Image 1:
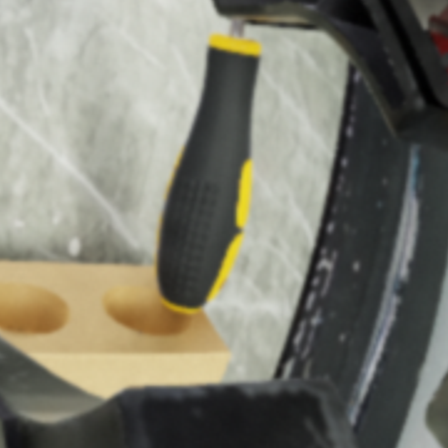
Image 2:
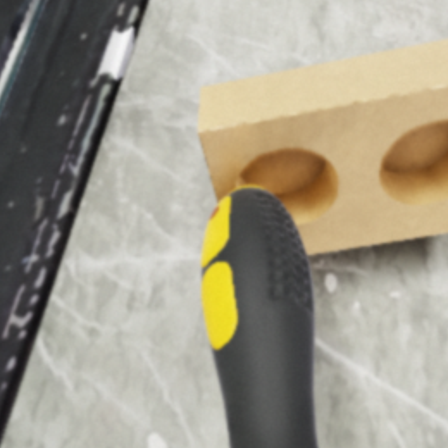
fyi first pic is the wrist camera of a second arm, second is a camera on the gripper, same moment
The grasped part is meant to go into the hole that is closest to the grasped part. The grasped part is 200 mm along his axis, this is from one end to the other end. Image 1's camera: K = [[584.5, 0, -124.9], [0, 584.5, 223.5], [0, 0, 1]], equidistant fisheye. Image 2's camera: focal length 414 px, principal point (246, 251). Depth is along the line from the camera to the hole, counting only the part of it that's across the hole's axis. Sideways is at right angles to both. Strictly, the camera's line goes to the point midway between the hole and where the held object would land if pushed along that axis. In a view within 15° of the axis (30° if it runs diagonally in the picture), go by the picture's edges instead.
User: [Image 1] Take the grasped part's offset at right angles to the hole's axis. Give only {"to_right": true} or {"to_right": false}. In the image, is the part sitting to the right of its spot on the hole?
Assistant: {"to_right": true}
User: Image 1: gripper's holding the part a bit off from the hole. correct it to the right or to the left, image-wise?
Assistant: to the left
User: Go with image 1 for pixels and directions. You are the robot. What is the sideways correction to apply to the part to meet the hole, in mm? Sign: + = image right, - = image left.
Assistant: -12 mm
